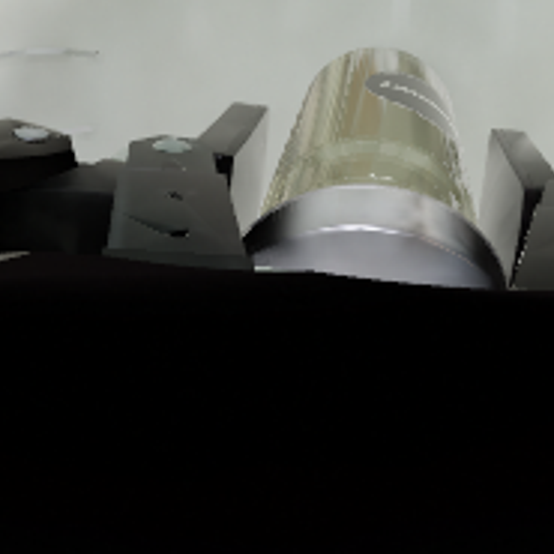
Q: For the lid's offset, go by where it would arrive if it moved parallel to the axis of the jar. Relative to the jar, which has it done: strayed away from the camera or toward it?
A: toward
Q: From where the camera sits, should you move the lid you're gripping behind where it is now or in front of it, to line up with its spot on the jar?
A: Behind
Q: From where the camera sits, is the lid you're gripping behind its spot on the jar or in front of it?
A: In front
